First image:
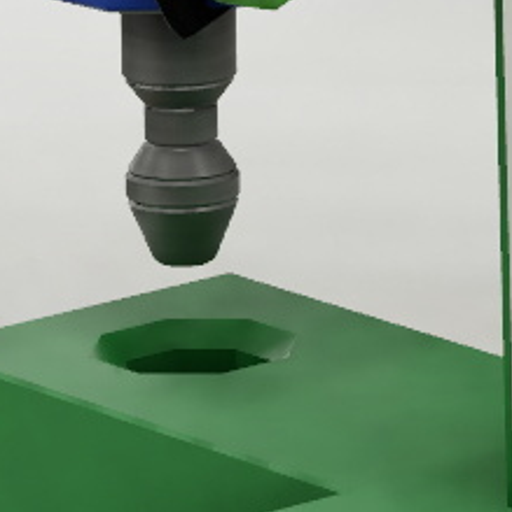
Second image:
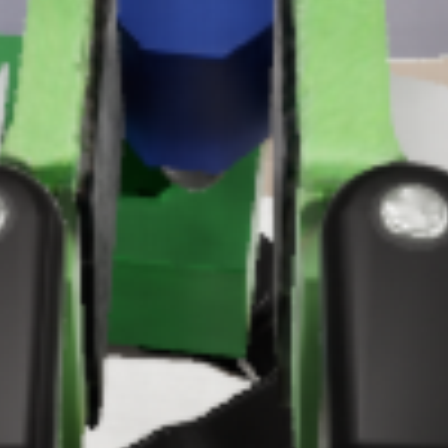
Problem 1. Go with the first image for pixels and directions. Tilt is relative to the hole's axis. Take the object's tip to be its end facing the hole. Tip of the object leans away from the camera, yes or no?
No

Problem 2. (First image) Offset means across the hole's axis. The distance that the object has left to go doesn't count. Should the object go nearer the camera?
Yes
